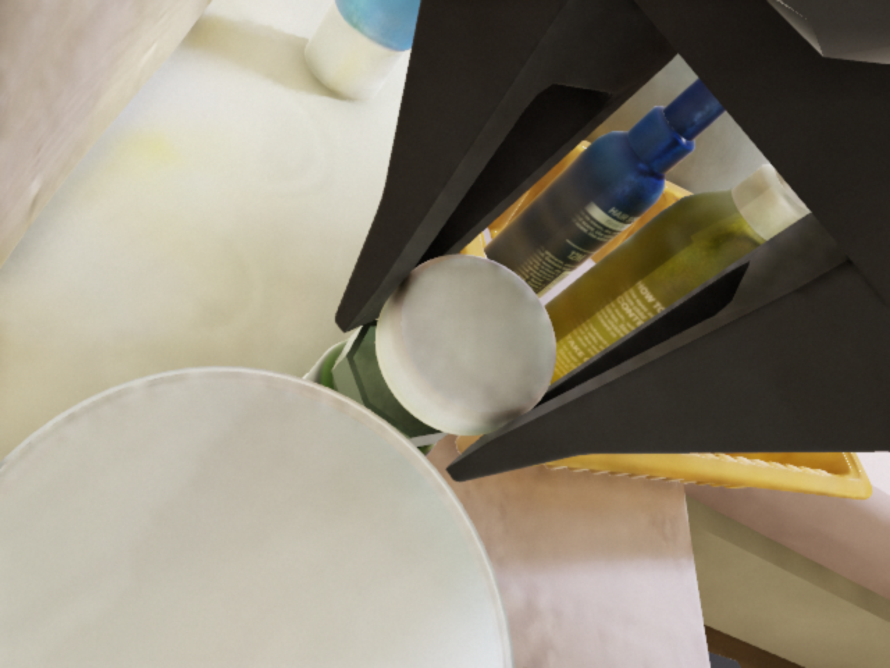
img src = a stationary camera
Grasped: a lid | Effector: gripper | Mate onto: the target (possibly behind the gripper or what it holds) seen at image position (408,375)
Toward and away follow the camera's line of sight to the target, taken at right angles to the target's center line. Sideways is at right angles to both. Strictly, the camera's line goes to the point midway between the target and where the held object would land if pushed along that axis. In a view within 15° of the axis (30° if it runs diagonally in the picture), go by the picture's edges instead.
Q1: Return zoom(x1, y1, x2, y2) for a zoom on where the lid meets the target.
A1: zoom(270, 240, 600, 570)
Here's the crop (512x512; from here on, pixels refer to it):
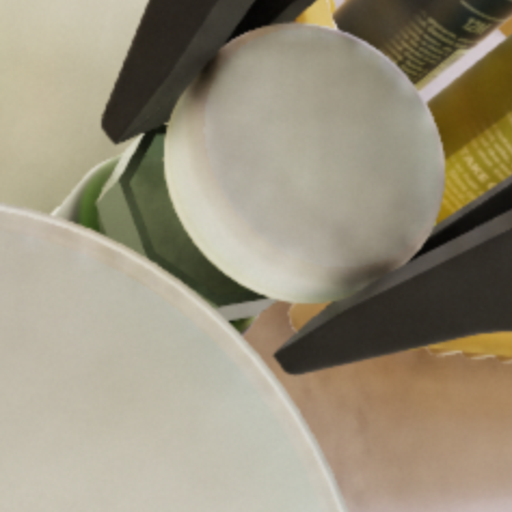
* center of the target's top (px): (216, 209)
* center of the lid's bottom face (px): (293, 172)
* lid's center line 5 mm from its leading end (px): (310, 156)
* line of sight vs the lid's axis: 33°
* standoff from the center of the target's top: 12.5 mm
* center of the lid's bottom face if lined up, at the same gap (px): (271, 160)
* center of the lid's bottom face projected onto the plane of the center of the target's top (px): (237, 220)
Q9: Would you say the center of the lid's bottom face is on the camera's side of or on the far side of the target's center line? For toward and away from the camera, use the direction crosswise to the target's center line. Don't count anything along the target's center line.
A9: far side
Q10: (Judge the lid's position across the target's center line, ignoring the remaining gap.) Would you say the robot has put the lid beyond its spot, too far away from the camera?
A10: Yes
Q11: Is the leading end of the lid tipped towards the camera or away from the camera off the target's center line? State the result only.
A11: away
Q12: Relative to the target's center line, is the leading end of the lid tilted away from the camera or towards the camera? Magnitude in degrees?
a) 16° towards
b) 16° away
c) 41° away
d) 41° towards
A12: b
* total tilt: 16°
